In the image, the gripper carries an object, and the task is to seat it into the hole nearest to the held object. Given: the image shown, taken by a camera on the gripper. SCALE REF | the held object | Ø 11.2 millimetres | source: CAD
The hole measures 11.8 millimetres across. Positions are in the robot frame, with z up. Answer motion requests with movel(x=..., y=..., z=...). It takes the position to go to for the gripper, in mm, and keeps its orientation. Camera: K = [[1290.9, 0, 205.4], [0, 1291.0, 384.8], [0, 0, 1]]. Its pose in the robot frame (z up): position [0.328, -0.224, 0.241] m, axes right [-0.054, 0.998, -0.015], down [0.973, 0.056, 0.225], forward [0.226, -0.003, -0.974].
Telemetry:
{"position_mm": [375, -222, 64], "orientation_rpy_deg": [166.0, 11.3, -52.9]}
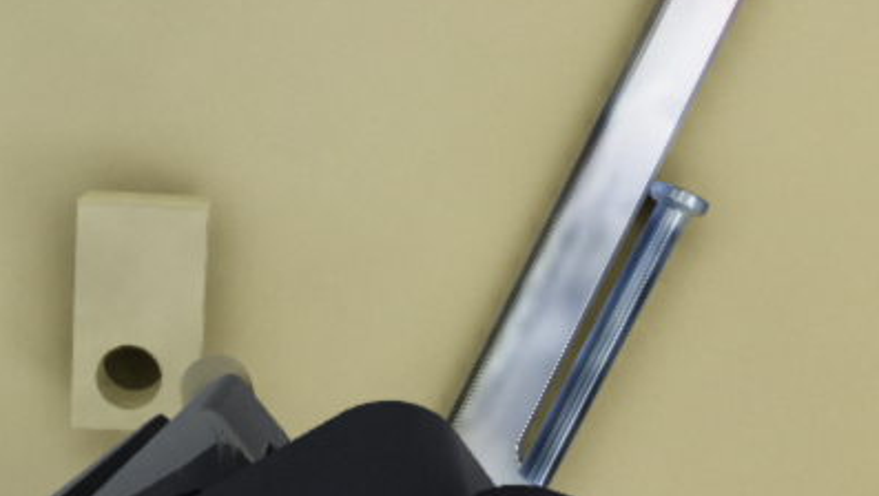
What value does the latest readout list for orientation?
[166.0, 11.3, -52.9]
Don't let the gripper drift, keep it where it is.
movel(x=375, y=-222, z=64)
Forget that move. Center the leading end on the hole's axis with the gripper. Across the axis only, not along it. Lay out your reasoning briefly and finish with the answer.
Now at [375, -222, 64]
Move by [6, -15, 0]
x: 375 + 6 = 381
y: -222 - 15 = -237
z: 64 + 0 = 64
=> movel(x=381, y=-237, z=64)
